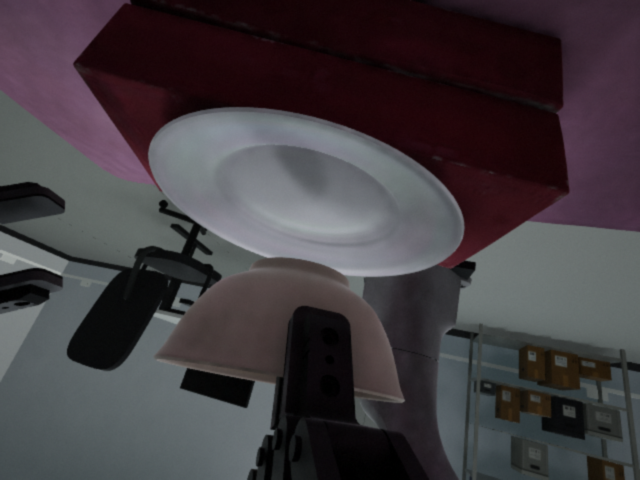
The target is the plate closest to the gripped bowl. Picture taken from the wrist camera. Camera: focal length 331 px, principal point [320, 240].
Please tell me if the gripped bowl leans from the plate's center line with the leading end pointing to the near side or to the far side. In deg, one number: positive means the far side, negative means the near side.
3
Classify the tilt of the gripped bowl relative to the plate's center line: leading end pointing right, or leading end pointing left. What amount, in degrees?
4° left
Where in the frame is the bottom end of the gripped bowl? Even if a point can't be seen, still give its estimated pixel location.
[300, 277]
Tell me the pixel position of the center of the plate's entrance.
[301, 222]
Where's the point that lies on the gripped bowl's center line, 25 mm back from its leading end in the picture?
[291, 321]
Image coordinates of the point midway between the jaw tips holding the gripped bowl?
[314, 338]
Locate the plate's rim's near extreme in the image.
[323, 128]
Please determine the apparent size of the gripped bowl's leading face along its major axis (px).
101
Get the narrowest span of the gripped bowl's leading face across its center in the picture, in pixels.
33
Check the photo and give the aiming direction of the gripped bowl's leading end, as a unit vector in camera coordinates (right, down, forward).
[0.15, -0.89, 0.43]
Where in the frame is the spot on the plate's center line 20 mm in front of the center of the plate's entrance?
[292, 253]
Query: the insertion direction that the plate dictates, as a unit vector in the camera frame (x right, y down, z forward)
[0.23, -0.89, 0.38]
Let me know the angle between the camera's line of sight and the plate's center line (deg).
65
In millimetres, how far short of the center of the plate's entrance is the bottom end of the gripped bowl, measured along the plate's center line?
32.8 mm
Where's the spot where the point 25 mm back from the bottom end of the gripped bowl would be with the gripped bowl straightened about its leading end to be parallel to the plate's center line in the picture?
[288, 321]
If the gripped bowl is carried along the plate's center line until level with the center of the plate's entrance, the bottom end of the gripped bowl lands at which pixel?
[313, 226]
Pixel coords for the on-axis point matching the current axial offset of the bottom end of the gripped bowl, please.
[286, 273]
